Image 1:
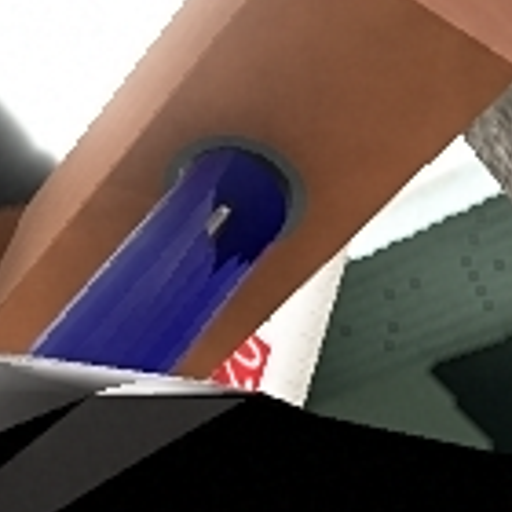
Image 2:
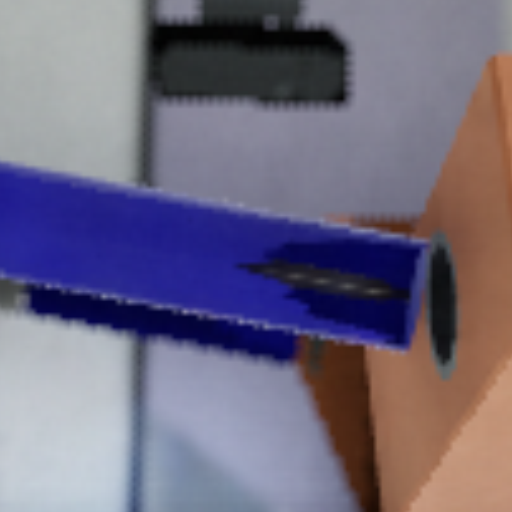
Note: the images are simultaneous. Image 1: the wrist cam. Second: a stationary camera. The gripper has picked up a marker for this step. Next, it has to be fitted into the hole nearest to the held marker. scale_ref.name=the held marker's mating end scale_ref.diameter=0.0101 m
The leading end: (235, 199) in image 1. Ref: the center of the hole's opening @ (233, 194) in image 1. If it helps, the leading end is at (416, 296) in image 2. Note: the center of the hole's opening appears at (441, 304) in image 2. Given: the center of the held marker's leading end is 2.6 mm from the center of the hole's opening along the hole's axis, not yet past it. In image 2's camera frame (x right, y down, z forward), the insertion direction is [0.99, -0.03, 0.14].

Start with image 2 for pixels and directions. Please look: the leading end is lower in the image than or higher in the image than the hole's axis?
Higher

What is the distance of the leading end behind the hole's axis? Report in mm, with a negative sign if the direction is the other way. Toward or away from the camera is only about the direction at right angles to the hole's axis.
-1.5

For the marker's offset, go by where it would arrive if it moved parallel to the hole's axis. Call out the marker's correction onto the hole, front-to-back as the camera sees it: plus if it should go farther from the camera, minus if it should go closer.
+1.5 mm

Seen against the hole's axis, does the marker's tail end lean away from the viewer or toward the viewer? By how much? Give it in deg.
5 degrees away

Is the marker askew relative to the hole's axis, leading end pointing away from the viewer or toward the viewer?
Toward

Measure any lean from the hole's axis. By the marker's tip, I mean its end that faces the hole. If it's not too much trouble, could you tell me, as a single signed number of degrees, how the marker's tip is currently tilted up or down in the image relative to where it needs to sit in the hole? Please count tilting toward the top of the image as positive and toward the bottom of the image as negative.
-13°

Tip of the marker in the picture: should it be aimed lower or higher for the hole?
higher

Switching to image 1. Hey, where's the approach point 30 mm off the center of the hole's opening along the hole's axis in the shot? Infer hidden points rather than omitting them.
(160, 417)

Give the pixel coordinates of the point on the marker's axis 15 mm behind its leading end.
(167, 281)

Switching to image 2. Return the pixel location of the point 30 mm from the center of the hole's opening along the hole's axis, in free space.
(103, 317)

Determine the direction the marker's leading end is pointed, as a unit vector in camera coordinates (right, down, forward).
[0.98, 0.18, 0.04]

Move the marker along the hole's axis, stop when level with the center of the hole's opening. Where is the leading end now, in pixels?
(444, 295)

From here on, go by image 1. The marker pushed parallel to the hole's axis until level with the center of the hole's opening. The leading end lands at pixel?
(241, 182)

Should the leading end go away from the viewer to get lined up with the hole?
Yes
